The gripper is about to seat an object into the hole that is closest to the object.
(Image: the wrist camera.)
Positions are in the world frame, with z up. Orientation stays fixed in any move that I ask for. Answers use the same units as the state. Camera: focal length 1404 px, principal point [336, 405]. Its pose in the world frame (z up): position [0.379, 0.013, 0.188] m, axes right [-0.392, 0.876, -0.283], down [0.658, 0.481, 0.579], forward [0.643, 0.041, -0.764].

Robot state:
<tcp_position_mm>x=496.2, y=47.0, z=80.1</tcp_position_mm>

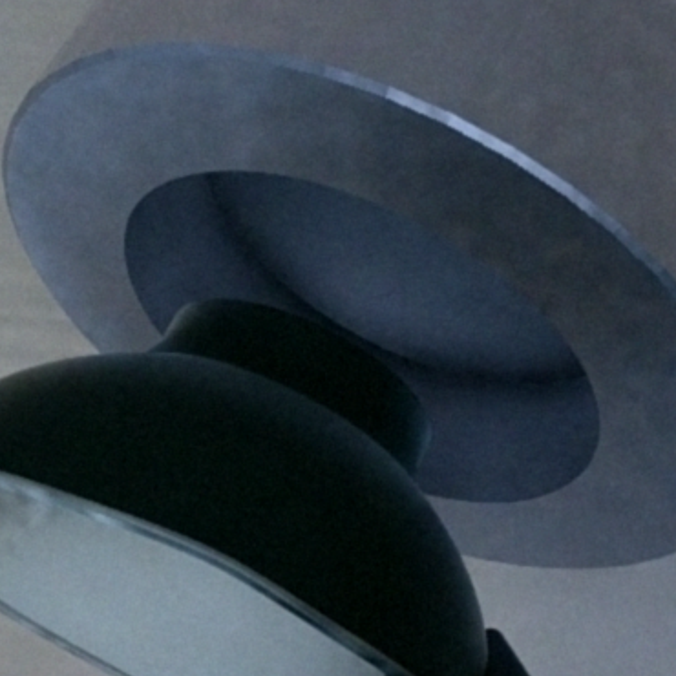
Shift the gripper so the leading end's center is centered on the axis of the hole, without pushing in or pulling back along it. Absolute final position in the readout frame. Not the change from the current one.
x=500.3, y=51.1, z=78.3
